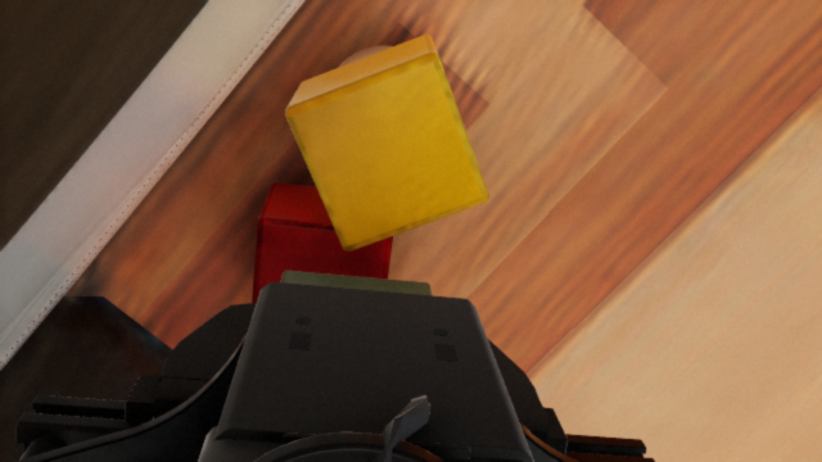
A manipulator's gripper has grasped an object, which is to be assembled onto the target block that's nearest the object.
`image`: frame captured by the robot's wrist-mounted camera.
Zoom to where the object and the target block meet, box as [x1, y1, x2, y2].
[200, 82, 580, 462]
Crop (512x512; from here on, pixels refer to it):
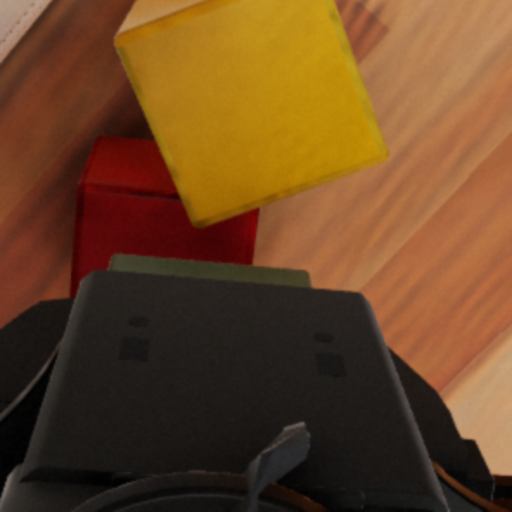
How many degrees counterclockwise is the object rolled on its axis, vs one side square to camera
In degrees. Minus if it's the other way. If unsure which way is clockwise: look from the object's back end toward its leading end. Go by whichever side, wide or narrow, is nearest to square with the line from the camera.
-3
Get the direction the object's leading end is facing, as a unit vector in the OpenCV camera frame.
[-0.04, -0.33, 0.94]
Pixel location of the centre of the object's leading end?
[202, 350]
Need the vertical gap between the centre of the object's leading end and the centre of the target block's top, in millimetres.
22
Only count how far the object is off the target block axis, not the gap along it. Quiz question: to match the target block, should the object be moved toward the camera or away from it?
Toward it
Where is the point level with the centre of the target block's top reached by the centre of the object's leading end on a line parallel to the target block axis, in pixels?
[206, 290]
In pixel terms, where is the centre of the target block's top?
[161, 275]
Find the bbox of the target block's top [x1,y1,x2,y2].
[65, 183, 261, 363]
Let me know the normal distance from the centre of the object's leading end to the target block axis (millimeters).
8
